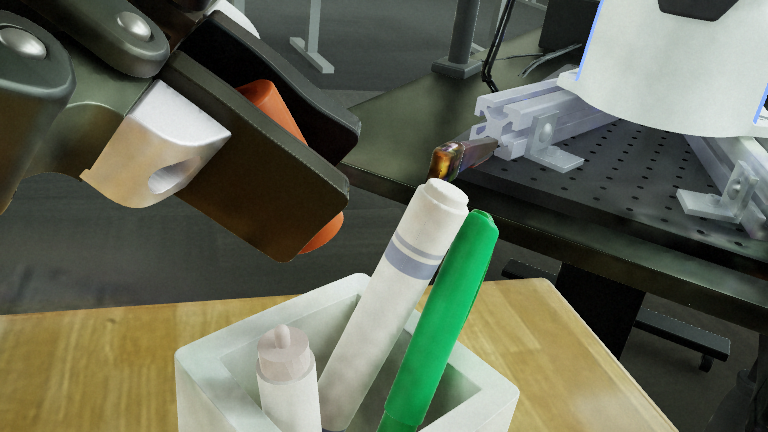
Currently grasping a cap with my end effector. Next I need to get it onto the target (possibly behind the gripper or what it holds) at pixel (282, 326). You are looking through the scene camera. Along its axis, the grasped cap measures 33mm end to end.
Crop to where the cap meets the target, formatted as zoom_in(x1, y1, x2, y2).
zoom_in(200, 200, 380, 380)
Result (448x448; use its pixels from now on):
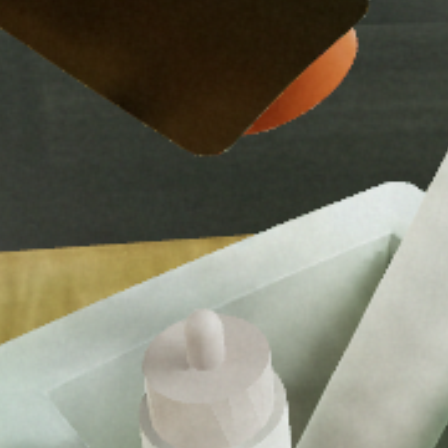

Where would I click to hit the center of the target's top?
(204, 314)

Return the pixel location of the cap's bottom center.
(273, 74)

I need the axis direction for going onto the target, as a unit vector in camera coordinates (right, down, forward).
[-0.12, 0.87, 0.48]

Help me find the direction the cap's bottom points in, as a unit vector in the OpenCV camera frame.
[0.35, 0.75, 0.56]

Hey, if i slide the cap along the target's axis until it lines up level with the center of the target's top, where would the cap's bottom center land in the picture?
(256, 302)

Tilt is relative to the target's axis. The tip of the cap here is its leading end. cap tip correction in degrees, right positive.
-28.0

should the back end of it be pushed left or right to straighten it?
right

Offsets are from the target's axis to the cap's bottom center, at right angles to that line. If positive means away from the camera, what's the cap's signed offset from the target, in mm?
+2 mm

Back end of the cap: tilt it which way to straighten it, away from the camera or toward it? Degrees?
Away from the camera, 5.2°

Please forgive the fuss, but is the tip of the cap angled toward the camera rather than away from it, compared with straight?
No
